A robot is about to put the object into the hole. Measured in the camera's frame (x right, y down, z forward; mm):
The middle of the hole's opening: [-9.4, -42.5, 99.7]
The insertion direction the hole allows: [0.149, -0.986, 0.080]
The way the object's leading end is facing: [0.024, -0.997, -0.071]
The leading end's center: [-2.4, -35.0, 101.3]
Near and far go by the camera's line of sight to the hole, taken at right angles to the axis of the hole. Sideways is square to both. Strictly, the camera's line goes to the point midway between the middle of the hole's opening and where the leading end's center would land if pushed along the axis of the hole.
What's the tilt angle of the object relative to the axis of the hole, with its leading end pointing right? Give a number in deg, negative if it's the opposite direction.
-8
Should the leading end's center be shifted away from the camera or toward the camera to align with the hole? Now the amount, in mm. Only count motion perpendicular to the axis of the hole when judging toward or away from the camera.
Toward, 1.1 mm
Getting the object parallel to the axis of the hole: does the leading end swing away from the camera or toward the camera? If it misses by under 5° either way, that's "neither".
Away
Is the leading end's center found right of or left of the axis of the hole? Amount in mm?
Right, 8.3 mm
